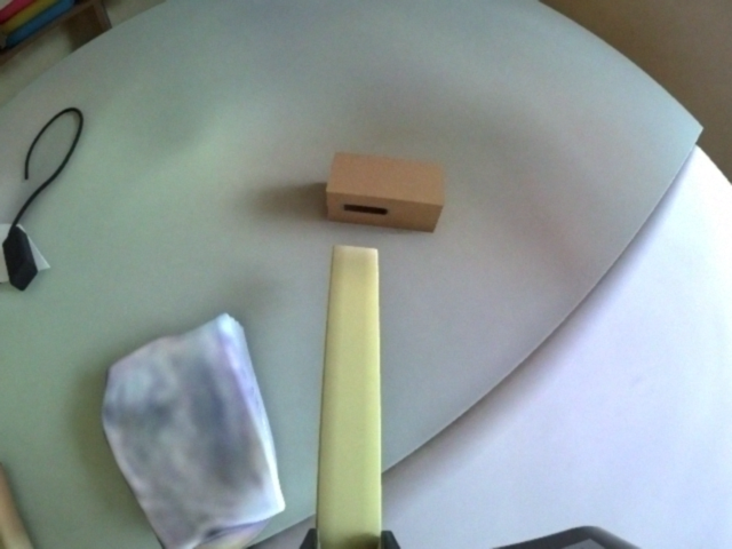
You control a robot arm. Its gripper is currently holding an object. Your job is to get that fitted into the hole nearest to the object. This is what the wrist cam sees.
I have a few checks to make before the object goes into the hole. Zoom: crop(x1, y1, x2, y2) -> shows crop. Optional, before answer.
crop(210, 150, 460, 400)
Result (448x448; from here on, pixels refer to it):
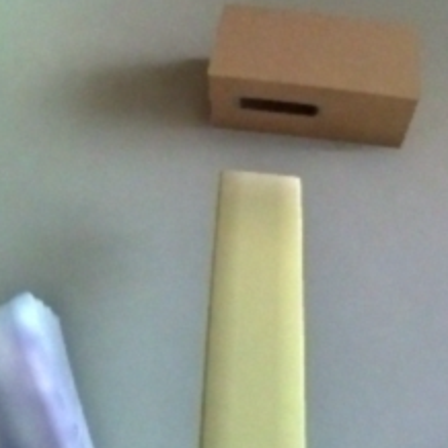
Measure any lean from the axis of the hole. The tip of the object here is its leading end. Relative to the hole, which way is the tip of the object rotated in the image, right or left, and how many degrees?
Left, 5 degrees
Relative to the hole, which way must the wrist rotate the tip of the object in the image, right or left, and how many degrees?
Right, 5 degrees
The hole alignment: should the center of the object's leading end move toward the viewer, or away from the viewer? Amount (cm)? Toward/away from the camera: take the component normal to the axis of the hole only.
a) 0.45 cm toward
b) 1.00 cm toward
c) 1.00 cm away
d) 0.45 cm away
c
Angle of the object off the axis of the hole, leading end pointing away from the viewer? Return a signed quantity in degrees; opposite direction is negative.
11
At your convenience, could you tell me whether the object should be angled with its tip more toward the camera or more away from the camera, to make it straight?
Toward
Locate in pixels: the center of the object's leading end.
[259, 176]
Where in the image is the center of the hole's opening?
[277, 106]
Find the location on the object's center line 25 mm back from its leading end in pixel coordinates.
[257, 239]
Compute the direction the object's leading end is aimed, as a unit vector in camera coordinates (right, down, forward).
[0.00, -0.80, 0.60]
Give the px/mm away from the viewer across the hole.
1.6
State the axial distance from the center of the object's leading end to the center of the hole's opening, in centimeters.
3.64
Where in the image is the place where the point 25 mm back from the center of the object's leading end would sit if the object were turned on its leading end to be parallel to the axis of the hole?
[250, 246]
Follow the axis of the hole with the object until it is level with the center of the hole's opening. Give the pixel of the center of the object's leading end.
[272, 89]
